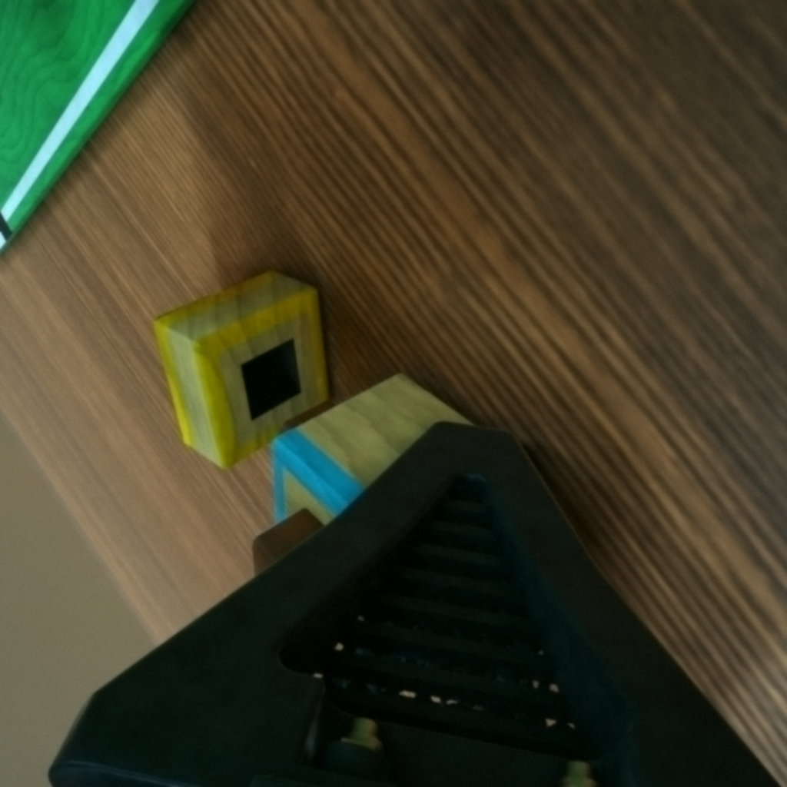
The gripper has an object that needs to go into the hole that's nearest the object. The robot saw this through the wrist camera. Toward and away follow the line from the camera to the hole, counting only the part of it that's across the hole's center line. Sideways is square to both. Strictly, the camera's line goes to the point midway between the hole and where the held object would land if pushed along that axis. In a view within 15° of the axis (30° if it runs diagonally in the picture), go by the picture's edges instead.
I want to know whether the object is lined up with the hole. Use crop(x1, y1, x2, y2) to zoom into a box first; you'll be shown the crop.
crop(210, 300, 430, 520)
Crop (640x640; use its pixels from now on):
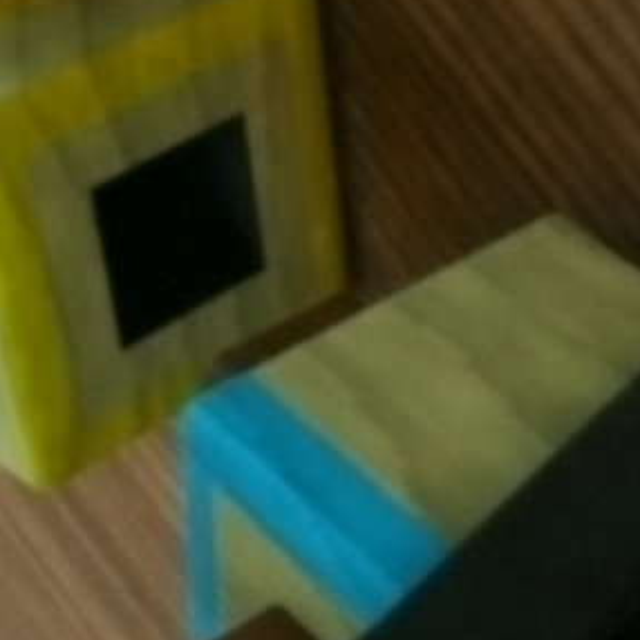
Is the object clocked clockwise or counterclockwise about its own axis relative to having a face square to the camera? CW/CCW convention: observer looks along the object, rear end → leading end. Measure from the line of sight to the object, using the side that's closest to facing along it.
clockwise
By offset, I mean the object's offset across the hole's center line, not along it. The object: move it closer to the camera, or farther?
Closer
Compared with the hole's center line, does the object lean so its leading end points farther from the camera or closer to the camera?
closer
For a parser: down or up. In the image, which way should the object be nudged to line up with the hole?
up
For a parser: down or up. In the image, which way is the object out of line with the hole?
down
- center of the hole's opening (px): (183, 231)
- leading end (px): (269, 381)
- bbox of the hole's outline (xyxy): [88, 109, 267, 354]
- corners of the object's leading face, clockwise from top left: (188, 350), (344, 272), (342, 409), (195, 490)
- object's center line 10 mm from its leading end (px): (358, 458)
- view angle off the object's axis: 54°
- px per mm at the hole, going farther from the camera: 9.8
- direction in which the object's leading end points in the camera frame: [-0.68, -0.50, 0.53]
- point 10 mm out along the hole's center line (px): (274, 279)
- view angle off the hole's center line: 45°
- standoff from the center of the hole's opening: 10 mm
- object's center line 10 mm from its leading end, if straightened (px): (366, 437)
